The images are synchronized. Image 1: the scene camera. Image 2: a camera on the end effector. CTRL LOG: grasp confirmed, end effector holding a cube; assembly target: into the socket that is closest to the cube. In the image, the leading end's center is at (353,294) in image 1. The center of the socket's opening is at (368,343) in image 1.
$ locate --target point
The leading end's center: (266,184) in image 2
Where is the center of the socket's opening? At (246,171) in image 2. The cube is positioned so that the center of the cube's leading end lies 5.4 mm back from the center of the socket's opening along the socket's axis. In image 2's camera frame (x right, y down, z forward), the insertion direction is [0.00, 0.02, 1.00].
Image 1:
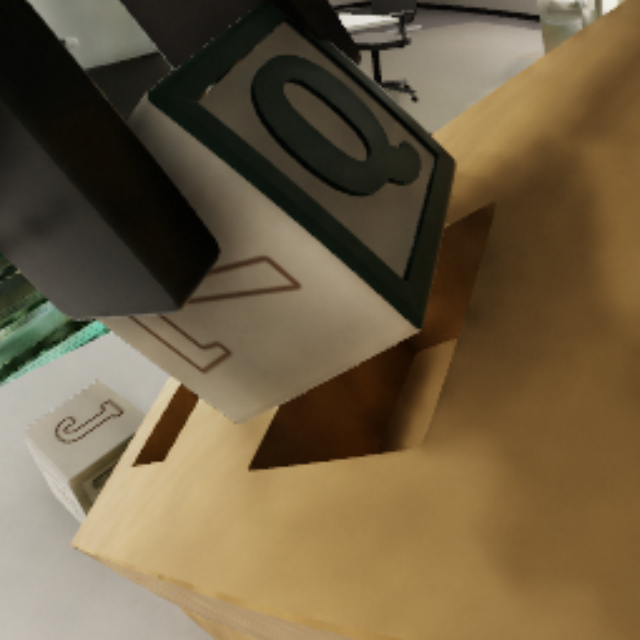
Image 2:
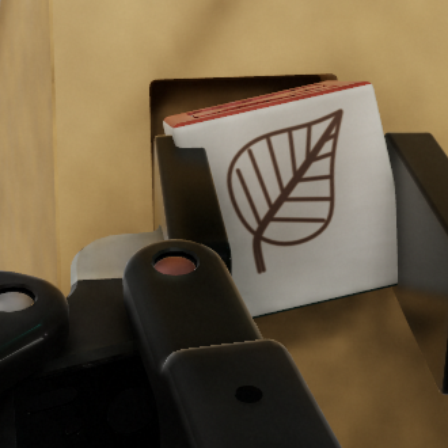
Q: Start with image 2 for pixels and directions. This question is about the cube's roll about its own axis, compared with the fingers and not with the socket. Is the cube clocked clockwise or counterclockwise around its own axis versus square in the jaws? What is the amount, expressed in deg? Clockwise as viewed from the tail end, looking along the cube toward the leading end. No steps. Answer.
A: Counterclockwise, 11°

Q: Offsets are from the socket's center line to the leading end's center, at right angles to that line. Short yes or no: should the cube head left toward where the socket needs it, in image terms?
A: Yes

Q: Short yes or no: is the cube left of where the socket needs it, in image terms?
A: No

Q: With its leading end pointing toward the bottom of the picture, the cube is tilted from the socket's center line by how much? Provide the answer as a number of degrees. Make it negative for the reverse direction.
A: 0

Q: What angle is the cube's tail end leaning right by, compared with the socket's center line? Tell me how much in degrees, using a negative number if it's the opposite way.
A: 1

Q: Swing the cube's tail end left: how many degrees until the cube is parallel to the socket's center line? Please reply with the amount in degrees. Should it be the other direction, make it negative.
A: 1

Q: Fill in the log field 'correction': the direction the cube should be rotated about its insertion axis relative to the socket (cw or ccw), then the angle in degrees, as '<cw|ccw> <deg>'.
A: cw 11

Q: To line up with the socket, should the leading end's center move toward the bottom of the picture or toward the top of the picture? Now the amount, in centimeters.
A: Up, 0.19 cm
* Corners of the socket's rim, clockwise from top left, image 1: (337,286), (498,197), (420,447), (245,472)
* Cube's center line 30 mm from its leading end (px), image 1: (152,126)
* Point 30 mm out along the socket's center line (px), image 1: (167,185)
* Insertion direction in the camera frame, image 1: [0.78, 0.58, 0.24]
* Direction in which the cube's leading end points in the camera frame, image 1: [0.77, 0.60, 0.23]
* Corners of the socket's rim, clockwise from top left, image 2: (148,79), (337,73), (344,262), (154,268)
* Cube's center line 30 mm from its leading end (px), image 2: (294,204)
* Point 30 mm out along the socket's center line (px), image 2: (265,186)
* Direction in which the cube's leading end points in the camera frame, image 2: [-0.03, 0.01, 1.00]
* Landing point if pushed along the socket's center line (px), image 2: (262,181)
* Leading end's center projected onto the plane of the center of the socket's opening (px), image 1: (385,321)

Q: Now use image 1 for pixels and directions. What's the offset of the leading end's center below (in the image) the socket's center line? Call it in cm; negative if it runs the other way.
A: -0.34

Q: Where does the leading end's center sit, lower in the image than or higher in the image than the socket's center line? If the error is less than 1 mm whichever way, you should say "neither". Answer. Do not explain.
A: Higher
